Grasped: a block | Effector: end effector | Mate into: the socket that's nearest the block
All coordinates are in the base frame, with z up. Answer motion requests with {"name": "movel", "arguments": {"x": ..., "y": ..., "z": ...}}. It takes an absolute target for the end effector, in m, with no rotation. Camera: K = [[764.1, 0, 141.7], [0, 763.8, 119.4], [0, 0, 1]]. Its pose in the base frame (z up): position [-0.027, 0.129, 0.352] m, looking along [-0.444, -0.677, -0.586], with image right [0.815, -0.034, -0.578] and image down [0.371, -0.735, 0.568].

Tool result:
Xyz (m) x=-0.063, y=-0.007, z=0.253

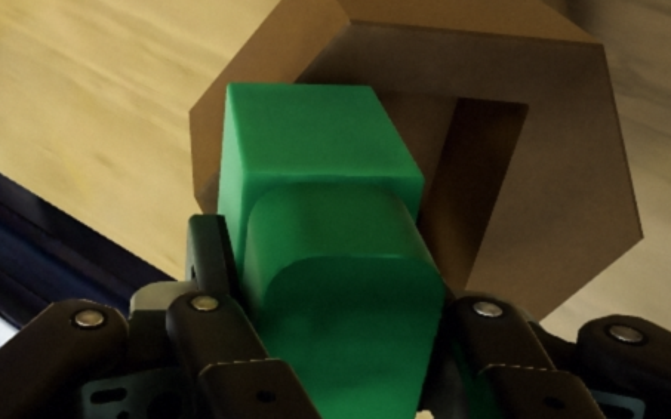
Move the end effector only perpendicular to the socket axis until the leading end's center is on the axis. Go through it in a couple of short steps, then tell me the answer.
Now at x=-0.063, y=-0.007, z=0.253
Move by x=0.028, y=-0.005, z=-0.017
x: -0.063 + 0.028 = -0.035
y: -0.007 - 0.005 = -0.012
z: 0.253 - 0.017 = 0.236
=> {"name": "movel", "arguments": {"x": -0.035, "y": -0.012, "z": 0.236}}

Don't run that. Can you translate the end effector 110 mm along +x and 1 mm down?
{"name": "movel", "arguments": {"x": 0.047, "y": -0.007, "z": 0.252}}
